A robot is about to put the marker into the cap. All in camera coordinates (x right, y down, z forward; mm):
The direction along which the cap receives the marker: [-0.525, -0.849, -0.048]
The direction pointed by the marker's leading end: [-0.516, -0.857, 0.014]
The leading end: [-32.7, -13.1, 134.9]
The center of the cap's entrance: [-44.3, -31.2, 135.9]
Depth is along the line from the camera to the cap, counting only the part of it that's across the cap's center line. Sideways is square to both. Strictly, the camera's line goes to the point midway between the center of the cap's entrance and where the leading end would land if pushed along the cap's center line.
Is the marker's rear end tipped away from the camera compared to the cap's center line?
no
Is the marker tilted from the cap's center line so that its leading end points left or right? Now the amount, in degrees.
right, 1°
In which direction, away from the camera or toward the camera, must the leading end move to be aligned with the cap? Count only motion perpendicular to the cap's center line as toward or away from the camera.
away
